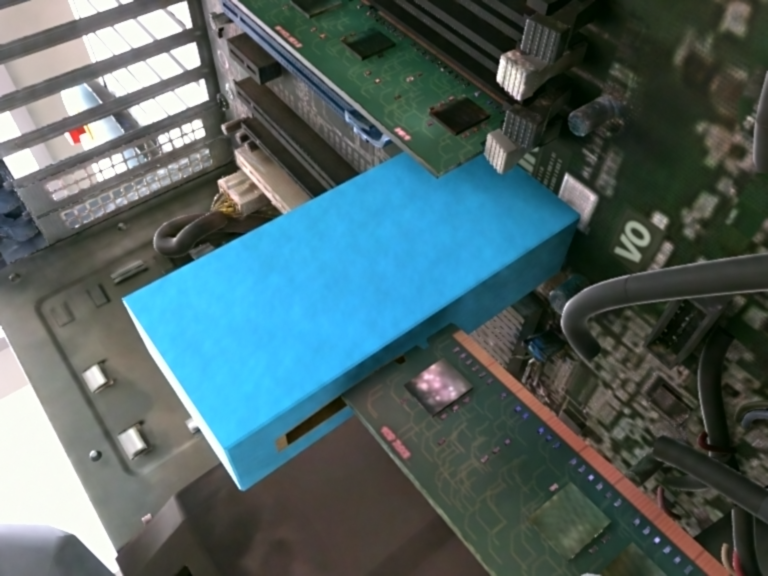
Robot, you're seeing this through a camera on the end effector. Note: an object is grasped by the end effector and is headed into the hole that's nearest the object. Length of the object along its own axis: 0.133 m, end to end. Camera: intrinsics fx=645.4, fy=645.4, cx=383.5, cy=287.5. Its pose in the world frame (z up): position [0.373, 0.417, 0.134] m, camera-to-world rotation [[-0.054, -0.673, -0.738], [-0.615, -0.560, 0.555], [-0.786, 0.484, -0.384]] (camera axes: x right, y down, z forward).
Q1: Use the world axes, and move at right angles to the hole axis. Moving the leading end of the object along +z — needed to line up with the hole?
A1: yes
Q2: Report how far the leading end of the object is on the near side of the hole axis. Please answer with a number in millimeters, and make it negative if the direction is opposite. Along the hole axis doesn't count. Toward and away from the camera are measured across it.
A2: +3
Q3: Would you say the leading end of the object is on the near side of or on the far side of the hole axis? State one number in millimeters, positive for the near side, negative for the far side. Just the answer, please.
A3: +3
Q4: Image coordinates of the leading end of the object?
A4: (398, 357)
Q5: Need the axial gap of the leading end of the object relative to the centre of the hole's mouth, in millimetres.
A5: 2 mm
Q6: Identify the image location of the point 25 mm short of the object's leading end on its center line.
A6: (476, 438)
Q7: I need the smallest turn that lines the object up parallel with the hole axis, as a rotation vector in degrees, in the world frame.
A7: [1, 0, -7]
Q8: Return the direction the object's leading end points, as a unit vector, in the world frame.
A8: [0.01, 1.00, -0.02]
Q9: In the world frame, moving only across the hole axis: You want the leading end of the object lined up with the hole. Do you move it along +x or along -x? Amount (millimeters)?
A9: -x, 7 mm
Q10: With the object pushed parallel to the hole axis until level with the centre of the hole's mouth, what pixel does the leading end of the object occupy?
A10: (393, 351)
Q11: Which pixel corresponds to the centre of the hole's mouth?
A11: (352, 394)
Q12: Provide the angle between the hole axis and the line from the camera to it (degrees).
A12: 68°
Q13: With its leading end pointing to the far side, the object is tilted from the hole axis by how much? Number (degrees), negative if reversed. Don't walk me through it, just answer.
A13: +7
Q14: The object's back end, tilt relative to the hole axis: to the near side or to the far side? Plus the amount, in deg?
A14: near side, 7°
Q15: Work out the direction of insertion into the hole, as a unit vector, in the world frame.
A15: [0.12, 0.99, 0.00]
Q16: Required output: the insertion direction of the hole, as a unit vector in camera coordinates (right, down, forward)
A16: [-0.62, -0.64, 0.46]
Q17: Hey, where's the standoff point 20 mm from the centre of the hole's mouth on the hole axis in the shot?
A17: (409, 463)
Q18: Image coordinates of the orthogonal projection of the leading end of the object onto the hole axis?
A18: (357, 401)
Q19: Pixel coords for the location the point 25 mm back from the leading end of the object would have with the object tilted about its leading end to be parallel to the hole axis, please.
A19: (476, 443)
